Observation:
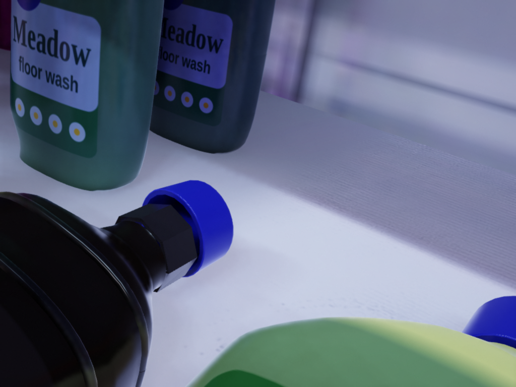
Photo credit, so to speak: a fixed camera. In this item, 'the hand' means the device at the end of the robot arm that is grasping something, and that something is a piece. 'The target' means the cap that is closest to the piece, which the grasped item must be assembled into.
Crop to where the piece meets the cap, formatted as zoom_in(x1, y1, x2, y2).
zoom_in(0, 77, 310, 387)
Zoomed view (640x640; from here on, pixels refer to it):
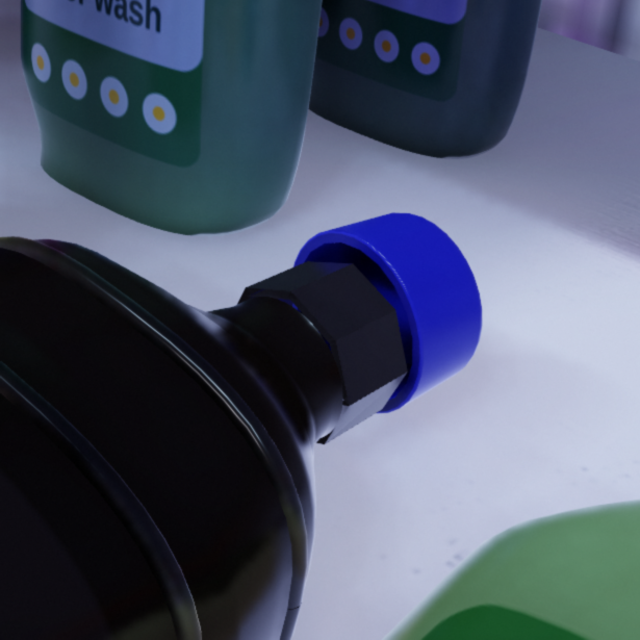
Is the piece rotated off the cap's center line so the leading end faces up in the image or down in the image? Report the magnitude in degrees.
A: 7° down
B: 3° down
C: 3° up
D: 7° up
C
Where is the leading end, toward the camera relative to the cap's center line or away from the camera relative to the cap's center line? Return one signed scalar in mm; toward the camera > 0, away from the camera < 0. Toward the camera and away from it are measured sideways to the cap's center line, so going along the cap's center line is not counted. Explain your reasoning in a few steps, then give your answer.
Leading end at [345, 335], cap at [352, 323]
Gap along the axis ≈ 3.8 mm
Pushed straight in, it lands at [362, 327]
Its miss has a component of 7.7 px toward the camera
Scale that way ≈ 3.63 px/mm
Offset = 7.7 / 3.63 = 2.1 mm
Answer: 2.1
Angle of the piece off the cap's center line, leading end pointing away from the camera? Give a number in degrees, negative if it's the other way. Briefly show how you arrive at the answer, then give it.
If it were straight, the piece would be seen about 54° from end-on
It's seen about 50° from end-on
Its tail end leans 54 - 50 = 4° toward the camera, so its leading end points away from the camera
Answer: 4
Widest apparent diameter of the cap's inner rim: 169 px
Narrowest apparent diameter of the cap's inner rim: 103 px
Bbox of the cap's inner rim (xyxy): [296, 242, 412, 403]
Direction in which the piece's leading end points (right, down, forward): [0.57, -0.29, 0.77]
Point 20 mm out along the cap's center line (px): [256, 365]
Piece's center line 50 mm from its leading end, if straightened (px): [62, 458]
